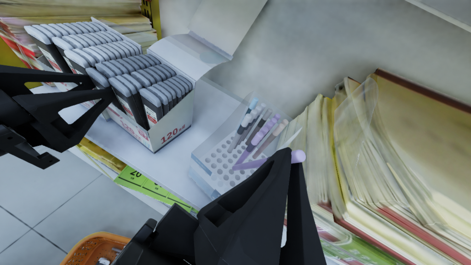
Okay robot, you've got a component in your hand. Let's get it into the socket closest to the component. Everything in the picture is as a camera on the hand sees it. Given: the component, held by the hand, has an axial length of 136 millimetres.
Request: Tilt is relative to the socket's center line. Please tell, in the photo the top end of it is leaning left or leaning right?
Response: right

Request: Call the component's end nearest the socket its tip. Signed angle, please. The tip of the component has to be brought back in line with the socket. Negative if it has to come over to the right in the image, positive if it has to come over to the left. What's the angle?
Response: -3.9°

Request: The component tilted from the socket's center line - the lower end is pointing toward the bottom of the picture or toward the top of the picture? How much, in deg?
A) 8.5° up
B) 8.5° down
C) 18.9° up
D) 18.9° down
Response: C

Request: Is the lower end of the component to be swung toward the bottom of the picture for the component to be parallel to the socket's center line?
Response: yes

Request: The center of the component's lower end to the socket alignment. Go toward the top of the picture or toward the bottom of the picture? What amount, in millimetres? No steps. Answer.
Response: 0.3 mm up

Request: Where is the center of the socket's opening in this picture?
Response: (231, 171)

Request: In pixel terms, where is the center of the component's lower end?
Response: (234, 168)

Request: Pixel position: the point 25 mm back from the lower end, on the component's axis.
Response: (240, 167)

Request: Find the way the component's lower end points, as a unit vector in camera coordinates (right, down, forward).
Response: [-0.35, 0.30, 0.89]

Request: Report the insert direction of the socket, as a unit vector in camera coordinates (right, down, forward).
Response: [-0.30, 0.60, 0.74]

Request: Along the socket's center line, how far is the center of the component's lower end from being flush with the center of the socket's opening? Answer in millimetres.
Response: Can't tell exactly from this far: roughly 0 to 18 mm. A closer look would settle it.

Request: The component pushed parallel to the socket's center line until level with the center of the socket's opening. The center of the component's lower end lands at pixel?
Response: (231, 171)

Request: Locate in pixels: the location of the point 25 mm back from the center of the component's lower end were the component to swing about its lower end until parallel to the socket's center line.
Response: (239, 161)
